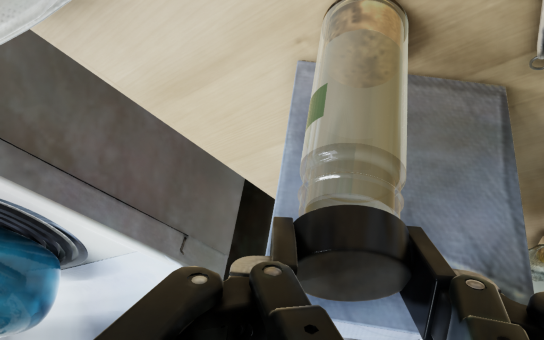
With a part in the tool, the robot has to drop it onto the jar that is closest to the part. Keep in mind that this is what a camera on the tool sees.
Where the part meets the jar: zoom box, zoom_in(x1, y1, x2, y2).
zoom_in(260, 160, 440, 340)
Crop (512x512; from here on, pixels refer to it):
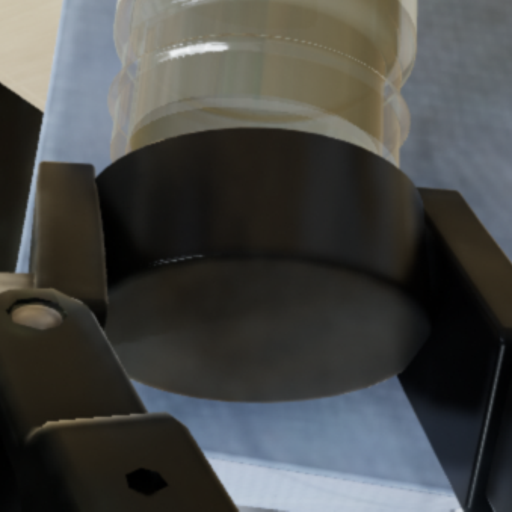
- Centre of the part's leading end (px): (249, 217)
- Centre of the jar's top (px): (251, 169)
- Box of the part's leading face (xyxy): [81, 124, 422, 293]
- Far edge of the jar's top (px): (246, 227)
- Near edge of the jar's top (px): (256, 99)
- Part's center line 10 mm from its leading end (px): (251, 291)
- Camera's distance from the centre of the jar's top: 17.1 cm
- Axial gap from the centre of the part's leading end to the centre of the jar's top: 7.6 mm
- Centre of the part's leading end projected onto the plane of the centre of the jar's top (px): (253, 162)

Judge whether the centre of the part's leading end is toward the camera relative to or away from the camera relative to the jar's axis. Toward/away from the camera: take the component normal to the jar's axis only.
Toward

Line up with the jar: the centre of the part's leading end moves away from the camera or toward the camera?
Away

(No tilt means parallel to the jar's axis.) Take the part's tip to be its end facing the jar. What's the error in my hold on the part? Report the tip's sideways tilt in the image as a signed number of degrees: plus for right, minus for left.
-5°

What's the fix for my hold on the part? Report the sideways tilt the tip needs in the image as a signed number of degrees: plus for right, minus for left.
5°

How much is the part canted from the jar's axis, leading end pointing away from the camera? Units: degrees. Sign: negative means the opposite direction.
5
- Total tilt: 7°
